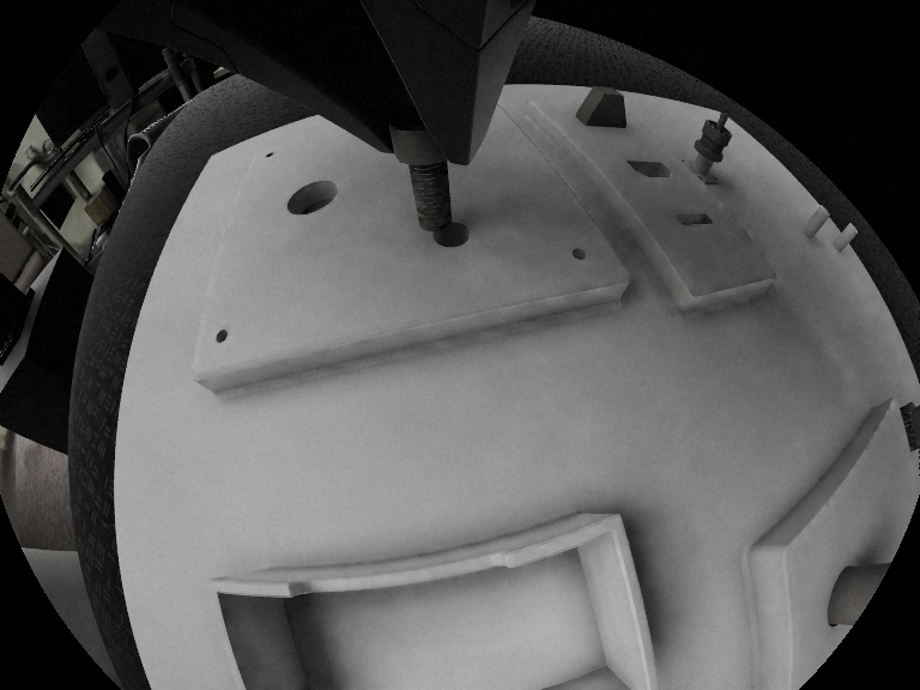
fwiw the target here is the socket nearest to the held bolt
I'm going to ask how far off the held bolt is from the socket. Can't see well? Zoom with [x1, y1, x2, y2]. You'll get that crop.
[360, 80, 570, 290]
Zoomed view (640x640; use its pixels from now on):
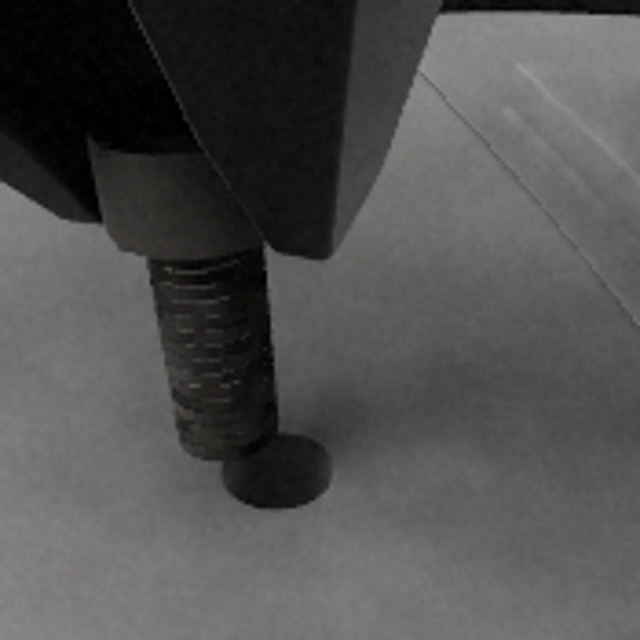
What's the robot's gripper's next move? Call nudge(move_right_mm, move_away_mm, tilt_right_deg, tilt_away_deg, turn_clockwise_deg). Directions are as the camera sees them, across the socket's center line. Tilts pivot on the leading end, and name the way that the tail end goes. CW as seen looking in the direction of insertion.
nudge(3.7, -2.6, 1, 1, 0)
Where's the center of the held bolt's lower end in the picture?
[228, 428]
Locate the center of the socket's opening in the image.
[278, 469]
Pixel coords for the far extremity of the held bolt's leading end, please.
[226, 396]
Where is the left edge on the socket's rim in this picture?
[222, 474]
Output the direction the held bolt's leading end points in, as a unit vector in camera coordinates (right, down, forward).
[0.04, 0.44, 0.89]
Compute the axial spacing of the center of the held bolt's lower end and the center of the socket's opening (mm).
2.6
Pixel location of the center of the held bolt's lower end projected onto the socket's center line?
[276, 445]
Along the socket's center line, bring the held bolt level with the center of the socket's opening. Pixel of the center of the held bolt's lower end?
[230, 451]
